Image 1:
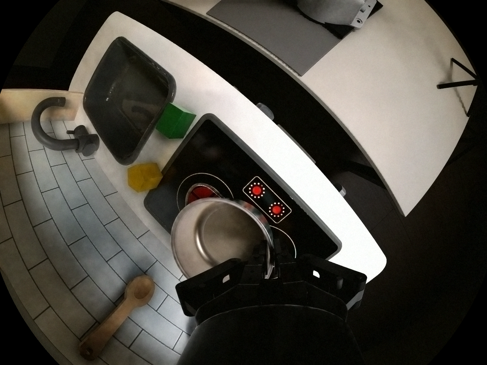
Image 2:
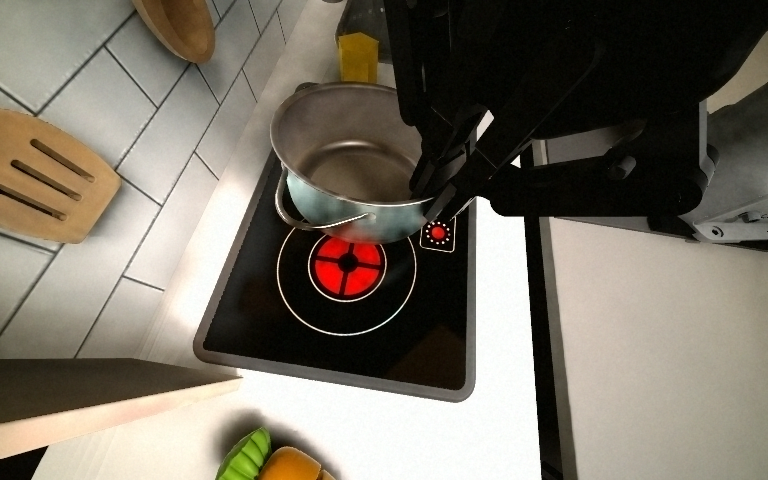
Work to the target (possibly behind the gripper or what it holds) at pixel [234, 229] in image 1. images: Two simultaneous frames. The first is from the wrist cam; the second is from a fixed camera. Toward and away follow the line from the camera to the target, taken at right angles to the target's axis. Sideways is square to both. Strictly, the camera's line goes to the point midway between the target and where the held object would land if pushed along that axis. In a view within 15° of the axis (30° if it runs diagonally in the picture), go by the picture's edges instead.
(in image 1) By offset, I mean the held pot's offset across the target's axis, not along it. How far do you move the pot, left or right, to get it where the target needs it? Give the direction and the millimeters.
1.7 mm left
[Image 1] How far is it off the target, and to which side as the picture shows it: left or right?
1.7 mm to the right
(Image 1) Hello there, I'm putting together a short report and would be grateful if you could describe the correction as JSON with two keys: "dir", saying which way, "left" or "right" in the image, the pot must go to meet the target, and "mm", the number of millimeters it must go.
{"dir": "left", "mm": 1.7}
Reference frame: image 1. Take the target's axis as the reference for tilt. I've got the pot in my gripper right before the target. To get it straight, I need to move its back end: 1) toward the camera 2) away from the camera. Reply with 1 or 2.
2
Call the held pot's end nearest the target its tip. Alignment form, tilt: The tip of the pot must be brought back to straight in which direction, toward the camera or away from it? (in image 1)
The tip must be brought back 9° toward the camera.
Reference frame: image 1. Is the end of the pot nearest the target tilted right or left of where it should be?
right
